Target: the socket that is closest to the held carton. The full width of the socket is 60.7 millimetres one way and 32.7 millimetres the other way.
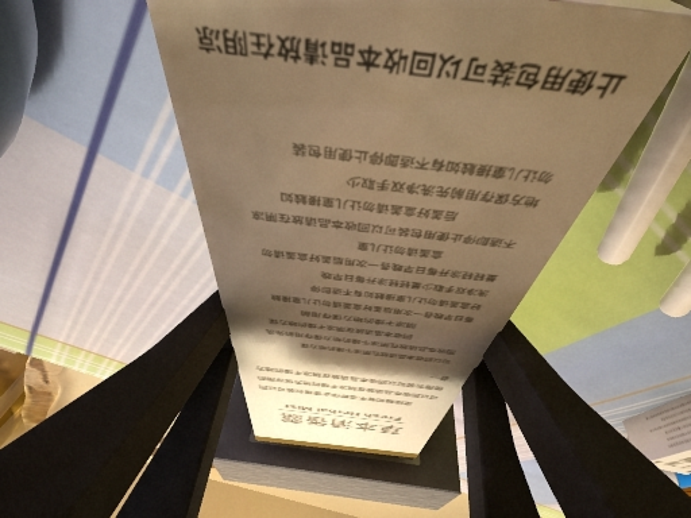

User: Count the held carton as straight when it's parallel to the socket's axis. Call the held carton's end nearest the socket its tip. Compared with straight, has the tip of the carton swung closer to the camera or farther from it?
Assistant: closer
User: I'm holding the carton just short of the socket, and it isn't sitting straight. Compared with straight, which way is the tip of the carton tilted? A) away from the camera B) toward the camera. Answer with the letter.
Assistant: B
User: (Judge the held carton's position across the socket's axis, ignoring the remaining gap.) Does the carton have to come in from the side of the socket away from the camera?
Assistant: No
